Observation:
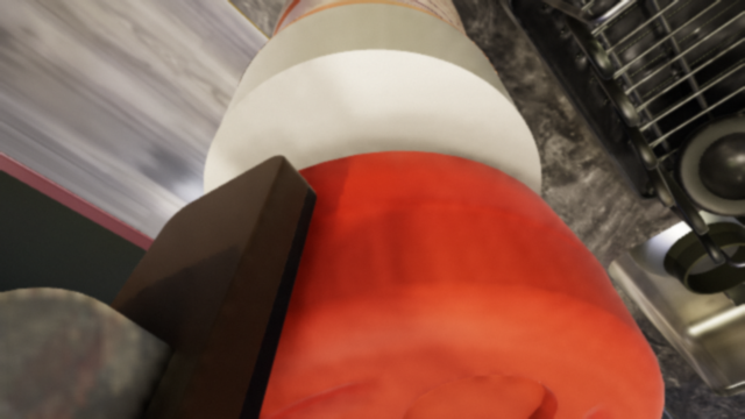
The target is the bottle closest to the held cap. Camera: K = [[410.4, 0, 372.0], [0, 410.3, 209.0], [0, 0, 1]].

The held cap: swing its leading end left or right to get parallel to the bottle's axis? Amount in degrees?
4° right

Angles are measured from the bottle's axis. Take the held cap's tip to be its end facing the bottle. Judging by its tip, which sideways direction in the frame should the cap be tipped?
Right

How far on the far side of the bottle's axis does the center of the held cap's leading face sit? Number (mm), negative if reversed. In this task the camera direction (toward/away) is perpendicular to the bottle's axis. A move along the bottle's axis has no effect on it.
15.8

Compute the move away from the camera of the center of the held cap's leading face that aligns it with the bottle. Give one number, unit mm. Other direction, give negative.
-15.8

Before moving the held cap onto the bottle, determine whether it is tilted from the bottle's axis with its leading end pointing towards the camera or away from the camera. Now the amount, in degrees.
2° away

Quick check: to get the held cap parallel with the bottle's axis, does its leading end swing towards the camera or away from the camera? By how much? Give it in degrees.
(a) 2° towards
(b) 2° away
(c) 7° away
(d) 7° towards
a
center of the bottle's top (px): (373, 213)
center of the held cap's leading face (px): (387, 308)
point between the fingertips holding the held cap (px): (390, 308)

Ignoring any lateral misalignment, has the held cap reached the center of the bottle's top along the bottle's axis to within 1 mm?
no
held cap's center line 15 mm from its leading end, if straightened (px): (391, 376)
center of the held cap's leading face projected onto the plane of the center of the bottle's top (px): (384, 267)
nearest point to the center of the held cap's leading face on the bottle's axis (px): (375, 252)
